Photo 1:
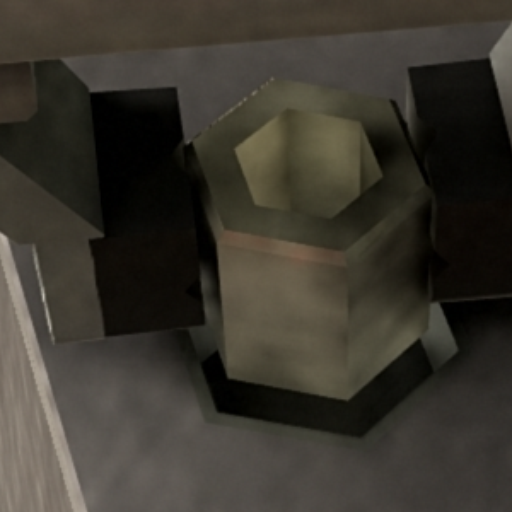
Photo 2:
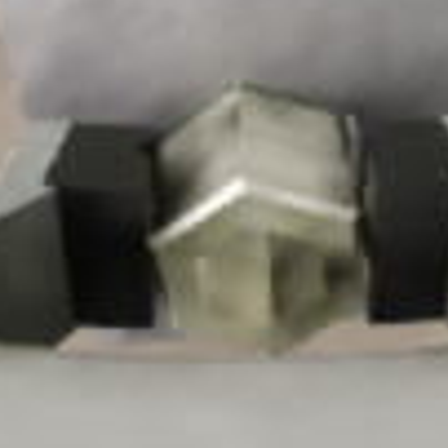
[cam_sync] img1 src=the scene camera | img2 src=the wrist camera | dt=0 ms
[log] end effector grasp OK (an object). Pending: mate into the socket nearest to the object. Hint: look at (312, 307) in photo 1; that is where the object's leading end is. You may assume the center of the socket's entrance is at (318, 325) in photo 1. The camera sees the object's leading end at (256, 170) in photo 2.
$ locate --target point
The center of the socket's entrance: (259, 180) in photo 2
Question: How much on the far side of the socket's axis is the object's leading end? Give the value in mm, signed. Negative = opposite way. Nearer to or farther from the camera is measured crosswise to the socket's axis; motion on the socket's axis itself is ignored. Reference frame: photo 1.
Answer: 1.9
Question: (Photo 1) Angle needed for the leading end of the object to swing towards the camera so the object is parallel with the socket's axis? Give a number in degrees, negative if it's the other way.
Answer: -1
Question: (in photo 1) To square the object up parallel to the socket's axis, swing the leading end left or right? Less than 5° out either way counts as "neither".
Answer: neither
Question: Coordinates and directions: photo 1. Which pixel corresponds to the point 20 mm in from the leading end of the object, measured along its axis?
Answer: (309, 176)
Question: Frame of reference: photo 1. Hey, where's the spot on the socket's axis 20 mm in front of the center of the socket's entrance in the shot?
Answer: (314, 200)
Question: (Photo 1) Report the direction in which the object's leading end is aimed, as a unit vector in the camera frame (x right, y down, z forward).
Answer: [-0.09, 0.54, 0.83]
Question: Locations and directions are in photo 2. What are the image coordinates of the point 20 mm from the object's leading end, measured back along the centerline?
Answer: (261, 268)
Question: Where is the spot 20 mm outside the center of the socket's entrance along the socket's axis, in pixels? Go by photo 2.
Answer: (263, 282)
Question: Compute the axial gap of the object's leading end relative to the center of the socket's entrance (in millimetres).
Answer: 0.6 mm
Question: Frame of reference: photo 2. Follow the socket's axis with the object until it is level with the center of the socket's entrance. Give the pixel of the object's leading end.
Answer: (256, 167)
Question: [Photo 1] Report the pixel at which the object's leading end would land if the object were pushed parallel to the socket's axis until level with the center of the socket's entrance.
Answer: (312, 310)
